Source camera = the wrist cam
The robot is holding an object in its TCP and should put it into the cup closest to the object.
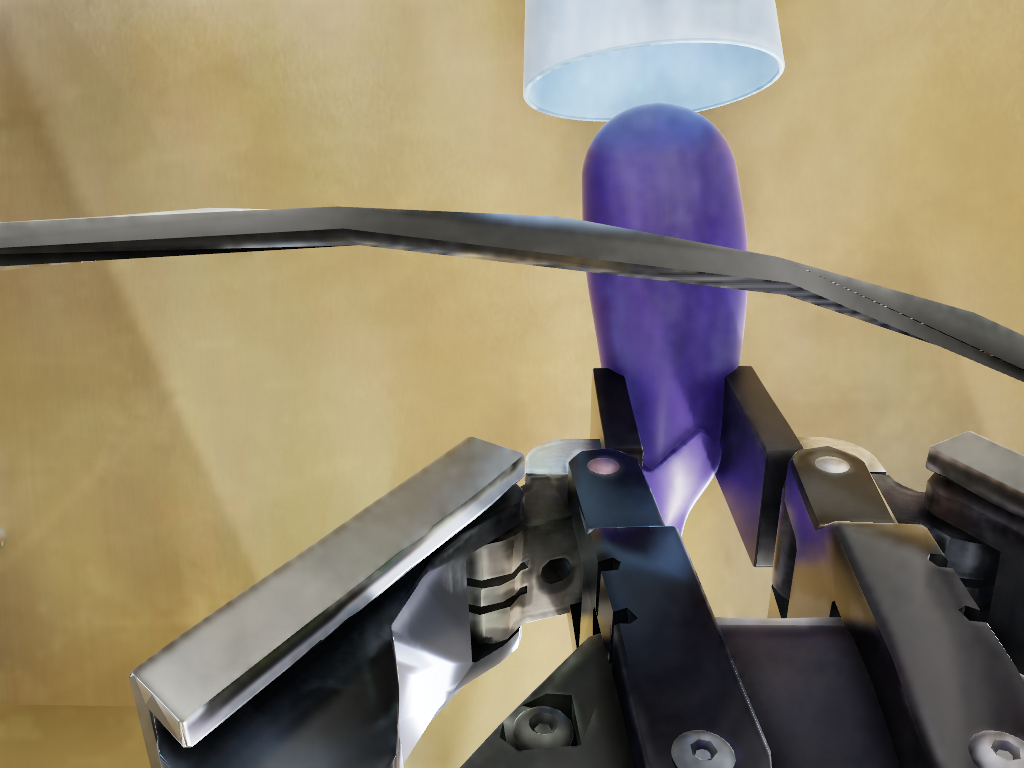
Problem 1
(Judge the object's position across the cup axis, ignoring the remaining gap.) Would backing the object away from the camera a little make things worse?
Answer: Yes
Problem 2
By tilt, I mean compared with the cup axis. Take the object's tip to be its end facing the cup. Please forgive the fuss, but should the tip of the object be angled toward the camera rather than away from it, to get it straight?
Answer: Yes
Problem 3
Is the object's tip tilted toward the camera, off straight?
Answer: No.
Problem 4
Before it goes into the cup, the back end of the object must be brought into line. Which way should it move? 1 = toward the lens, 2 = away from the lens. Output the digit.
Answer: 2
